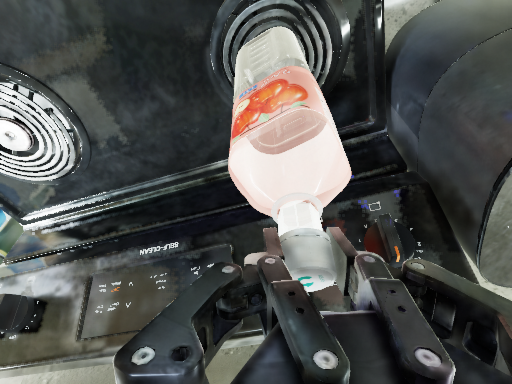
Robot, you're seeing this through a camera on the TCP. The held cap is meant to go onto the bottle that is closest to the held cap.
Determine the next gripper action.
Swing the held cap's rear end 4.4° toward the viewer, pivoting on its leading end. Shift the held cap 0.21 cm away from the viewer. Then slide it straight on.
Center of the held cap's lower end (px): [302, 242]
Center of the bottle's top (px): [301, 240]
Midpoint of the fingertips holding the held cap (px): [300, 243]
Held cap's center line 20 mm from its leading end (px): [307, 275]
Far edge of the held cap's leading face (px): [304, 256]
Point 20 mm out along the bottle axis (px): [306, 270]
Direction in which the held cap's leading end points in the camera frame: [-0.03, -0.74, 0.67]
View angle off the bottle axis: 53.6°
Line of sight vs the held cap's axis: 58.6°
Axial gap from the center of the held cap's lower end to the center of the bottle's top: 0.36 cm
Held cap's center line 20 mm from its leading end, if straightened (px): [307, 273]
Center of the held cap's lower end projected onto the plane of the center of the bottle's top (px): [301, 237]
